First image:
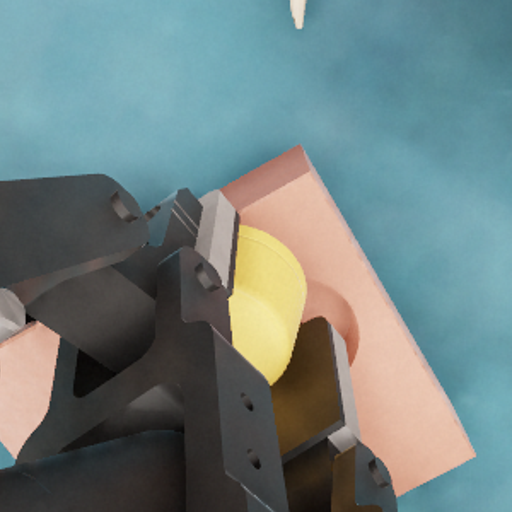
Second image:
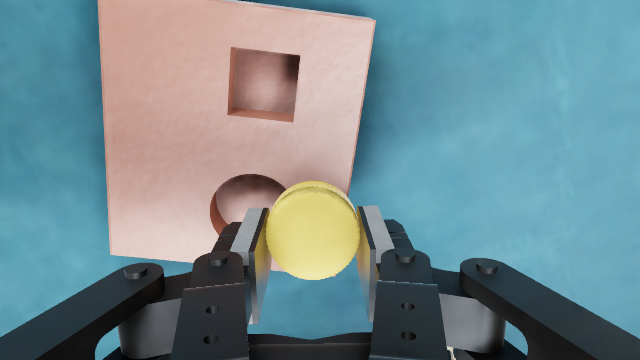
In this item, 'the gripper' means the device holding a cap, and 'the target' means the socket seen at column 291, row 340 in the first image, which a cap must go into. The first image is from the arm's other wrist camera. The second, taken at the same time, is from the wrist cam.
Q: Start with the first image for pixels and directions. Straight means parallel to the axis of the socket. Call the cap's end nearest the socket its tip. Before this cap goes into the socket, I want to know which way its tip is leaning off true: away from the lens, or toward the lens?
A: Toward the lens
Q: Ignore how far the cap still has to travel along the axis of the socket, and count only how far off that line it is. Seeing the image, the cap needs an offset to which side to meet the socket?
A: The right
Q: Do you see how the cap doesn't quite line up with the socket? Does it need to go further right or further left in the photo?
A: It needs to go further right.
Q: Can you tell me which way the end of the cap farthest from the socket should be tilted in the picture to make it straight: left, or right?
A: Right
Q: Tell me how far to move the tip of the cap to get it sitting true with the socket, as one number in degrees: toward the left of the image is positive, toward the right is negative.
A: 15°
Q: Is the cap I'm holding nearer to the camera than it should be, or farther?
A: It's nearer than it should be.
